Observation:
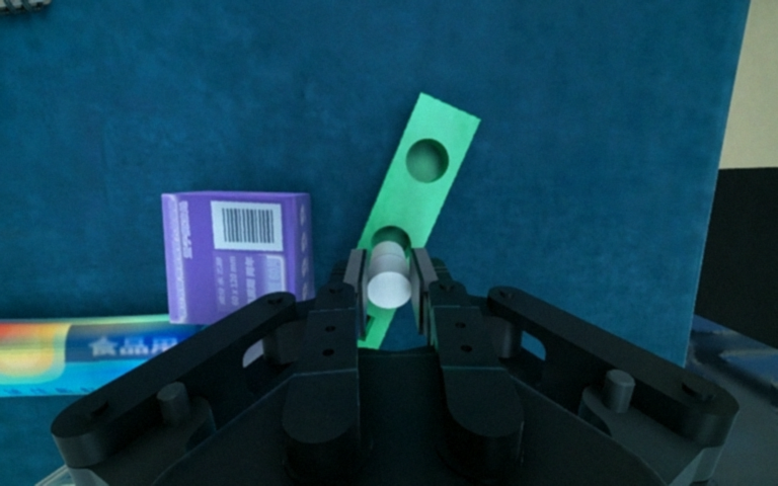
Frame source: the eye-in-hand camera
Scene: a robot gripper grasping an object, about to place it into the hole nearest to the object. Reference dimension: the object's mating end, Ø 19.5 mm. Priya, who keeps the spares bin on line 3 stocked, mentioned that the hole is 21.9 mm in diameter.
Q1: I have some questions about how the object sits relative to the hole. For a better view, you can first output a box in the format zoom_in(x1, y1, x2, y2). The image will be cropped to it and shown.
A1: zoom_in(320, 190, 440, 310)
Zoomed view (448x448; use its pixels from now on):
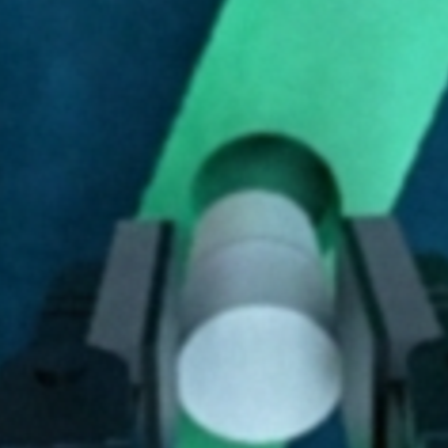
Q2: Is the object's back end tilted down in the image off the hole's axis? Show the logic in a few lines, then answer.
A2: Leading end at (254, 241)
30 mm back along its center line: (259, 378)
If it were straight, that would be at (259, 297)
The difference has a component of 85.7 px down in the image
At about 8.31 px/mm, that's 85.7 / 8.31 = 10.3 mm
Its back end leans asin(10.3 / 30) = 20° that way, so its leading end points up in the image
Answer: yes
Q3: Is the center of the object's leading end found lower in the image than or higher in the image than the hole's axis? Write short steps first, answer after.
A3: Leading end at (254, 241), hole at (264, 209)
Gap along the axis ≈ 4.9 mm
Pushed straight in, it lands at (253, 234)
Its miss has a component of 24.4 px down in the image
Scale that way ≈ 6.95 px/mm
Offset = 24.4 / 6.95 = 3.5 mm
Answer: lower
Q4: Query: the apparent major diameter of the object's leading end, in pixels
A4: 123 px
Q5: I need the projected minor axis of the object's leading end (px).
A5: 103 px
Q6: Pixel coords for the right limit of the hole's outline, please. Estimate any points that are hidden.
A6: (342, 209)
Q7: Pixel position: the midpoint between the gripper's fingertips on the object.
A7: (258, 315)
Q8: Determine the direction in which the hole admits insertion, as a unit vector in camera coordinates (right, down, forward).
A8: [-0.02, -0.18, 0.98]
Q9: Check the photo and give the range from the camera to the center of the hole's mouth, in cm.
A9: 18.1 cm
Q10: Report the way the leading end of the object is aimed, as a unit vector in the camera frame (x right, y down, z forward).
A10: [-0.02, -0.51, 0.86]
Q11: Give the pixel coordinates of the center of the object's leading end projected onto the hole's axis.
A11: (265, 216)
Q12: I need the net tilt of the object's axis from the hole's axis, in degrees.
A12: 20 degrees
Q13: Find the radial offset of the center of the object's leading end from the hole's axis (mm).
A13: 3.8 mm
